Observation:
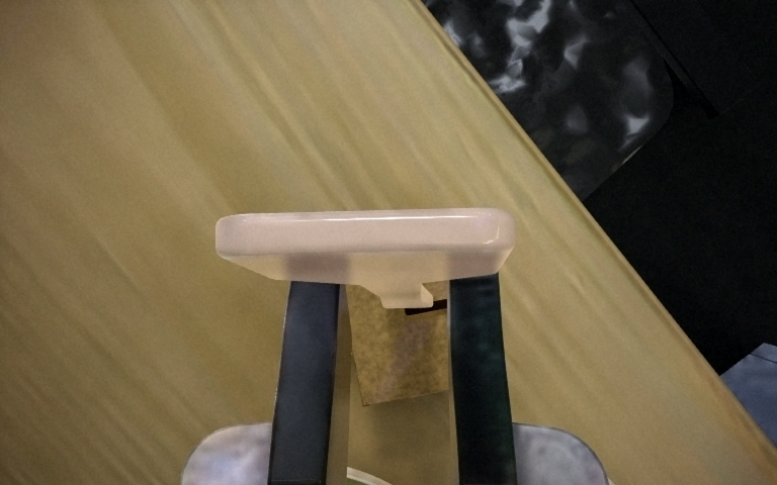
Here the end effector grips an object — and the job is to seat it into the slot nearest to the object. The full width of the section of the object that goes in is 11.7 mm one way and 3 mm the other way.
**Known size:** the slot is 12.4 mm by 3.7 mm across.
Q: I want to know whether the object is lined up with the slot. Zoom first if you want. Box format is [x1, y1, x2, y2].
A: [330, 230, 470, 370]
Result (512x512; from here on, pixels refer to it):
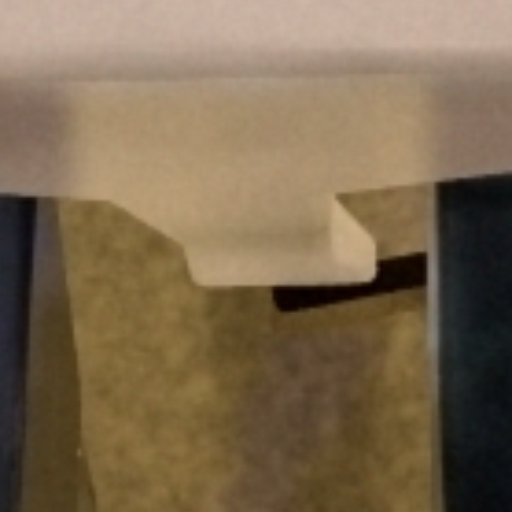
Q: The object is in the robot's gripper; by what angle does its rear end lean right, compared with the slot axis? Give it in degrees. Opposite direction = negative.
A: -1
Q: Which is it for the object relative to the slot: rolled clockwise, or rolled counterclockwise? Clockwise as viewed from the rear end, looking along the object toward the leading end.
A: Clockwise
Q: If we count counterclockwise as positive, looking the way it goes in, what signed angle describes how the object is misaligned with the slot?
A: -10°
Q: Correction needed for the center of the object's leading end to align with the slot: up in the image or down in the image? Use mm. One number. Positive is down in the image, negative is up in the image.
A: 2.3
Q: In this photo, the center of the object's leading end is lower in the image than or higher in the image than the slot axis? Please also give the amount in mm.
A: Higher, 2.3 mm
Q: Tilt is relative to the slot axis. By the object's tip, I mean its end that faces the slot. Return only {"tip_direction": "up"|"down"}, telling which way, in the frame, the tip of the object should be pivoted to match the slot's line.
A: {"tip_direction": "up"}
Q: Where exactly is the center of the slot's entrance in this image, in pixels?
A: (361, 292)
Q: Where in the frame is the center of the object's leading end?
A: (283, 261)
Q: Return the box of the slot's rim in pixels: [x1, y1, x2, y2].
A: [267, 249, 456, 335]
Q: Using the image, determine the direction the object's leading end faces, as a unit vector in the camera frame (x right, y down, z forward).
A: [0.04, 0.10, 0.99]
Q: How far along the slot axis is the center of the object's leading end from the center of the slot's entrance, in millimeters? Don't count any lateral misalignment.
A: Can't tell exactly when looking along the axis: probably 0 to 20 mm. A look from the side would settle it.
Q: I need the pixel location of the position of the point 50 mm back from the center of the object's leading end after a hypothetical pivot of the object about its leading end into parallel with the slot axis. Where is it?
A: (277, 337)
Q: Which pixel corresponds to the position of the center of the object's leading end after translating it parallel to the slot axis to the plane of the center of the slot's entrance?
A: (284, 256)
